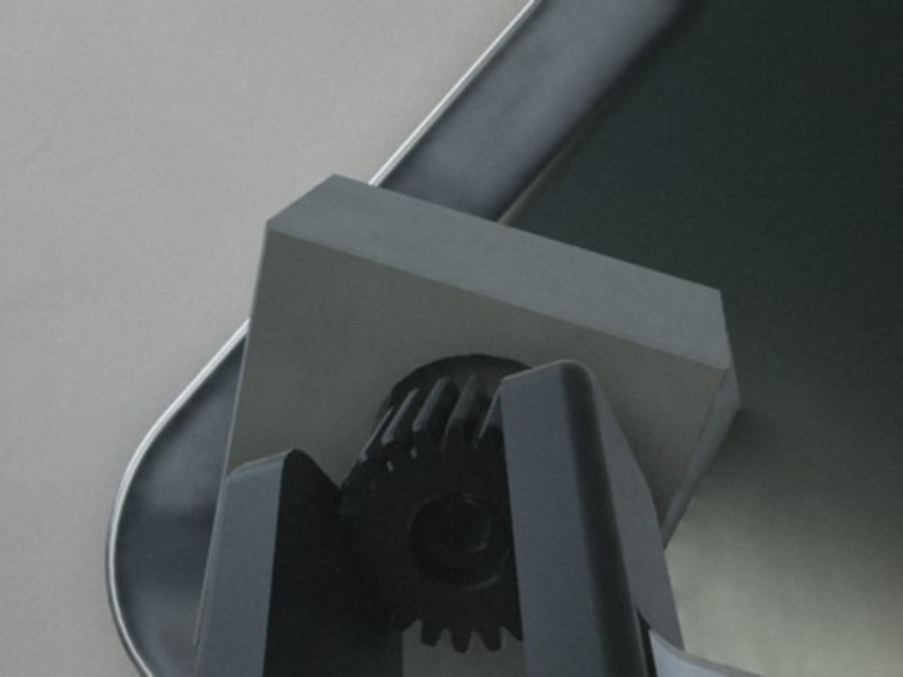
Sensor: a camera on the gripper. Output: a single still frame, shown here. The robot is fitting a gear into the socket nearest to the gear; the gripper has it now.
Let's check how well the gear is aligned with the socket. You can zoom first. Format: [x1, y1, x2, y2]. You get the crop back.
[190, 157, 710, 677]
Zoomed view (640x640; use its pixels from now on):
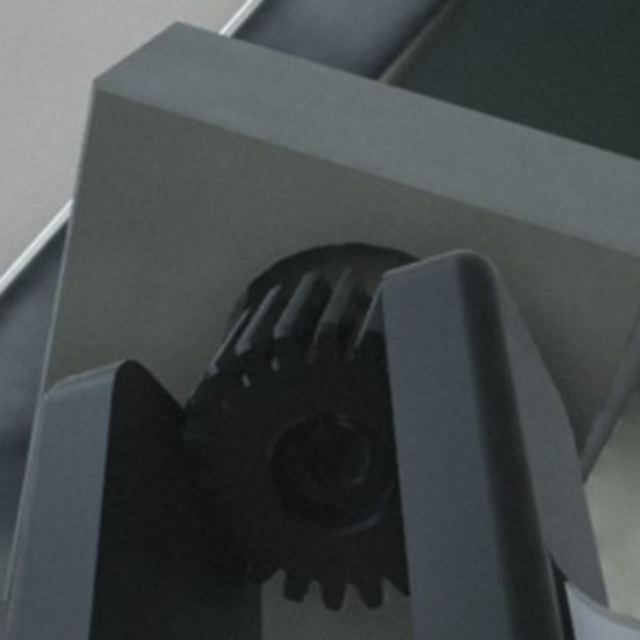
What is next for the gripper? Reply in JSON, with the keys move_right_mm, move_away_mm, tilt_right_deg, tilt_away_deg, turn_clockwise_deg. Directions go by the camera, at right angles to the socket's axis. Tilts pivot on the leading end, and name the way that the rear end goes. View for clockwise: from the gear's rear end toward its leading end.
{"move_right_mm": -0.3, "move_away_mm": 1.6, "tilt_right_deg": 0, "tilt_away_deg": 5, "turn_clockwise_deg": 0}
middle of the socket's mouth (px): (361, 376)
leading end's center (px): (356, 400)
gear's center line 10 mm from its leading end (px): (334, 462)
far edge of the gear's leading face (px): (315, 516)
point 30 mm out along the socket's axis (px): (273, 623)
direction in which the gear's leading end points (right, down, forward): [0.18, -0.29, 0.94]
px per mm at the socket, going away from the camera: 10.6
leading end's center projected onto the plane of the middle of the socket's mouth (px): (369, 361)
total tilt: 5°
